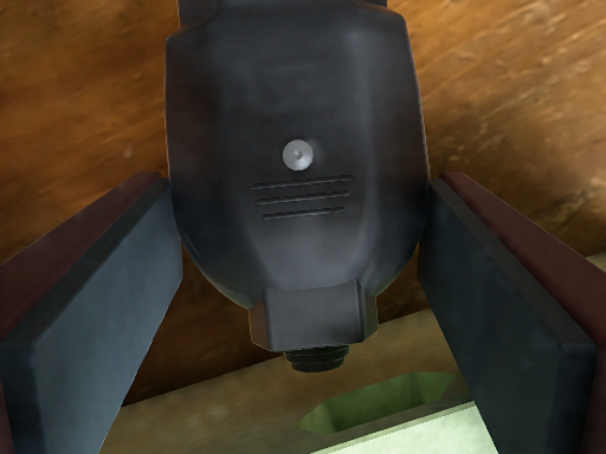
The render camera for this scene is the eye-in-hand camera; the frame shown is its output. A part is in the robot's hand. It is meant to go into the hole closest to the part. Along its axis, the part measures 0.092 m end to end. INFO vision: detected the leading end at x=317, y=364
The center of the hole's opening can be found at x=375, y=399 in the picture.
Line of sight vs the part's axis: 74°
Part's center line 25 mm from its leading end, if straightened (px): x=274, y=230
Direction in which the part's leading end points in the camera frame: [0.10, 0.99, 0.05]

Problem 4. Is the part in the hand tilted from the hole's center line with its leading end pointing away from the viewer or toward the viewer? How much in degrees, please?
Away, 6°

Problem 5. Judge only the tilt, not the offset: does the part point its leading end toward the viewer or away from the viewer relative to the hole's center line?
Away
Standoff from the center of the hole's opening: 6 mm
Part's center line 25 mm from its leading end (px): x=304, y=224

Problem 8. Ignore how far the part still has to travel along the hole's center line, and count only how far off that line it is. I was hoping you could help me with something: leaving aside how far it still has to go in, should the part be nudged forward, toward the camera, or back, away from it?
forward
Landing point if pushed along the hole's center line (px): x=328, y=397
